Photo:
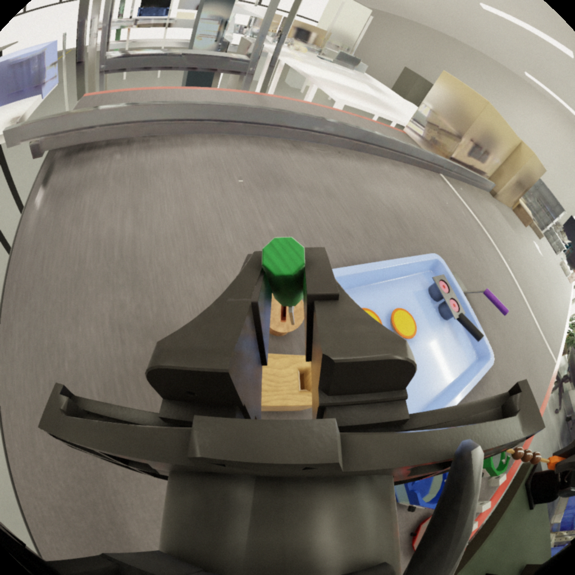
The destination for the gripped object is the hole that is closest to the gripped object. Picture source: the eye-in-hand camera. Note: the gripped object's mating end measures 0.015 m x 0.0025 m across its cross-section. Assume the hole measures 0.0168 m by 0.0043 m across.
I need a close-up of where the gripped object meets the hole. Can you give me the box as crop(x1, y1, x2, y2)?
crop(230, 270, 330, 370)
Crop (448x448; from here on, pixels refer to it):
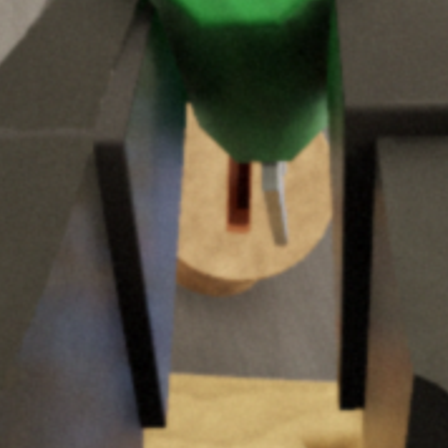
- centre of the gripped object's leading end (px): (280, 205)
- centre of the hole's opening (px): (239, 185)
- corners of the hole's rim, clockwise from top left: (230, 144), (251, 145), (248, 225), (228, 225)
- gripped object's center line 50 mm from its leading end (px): (270, 142)
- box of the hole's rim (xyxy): [228, 144, 251, 225]
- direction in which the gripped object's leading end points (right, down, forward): [0.05, 0.28, 0.96]
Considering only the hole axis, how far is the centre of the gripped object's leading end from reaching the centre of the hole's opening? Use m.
Can't tell exactly when looking along the axis: probably 0.0200 to 0.0460 m. A side view would help.
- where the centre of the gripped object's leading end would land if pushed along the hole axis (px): (282, 193)
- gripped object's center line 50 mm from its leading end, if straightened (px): (276, 235)
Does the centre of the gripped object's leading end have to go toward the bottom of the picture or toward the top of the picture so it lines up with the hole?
up
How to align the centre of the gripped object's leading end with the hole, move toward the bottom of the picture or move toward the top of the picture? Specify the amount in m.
up, 0.0017 m
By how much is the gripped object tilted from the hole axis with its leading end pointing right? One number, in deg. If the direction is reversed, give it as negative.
1
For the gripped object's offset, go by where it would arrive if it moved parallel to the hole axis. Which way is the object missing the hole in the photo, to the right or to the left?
It's missing it to the right.
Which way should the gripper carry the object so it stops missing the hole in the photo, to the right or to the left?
It should carry it to the left.
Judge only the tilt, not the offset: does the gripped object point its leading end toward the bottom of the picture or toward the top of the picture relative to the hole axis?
down
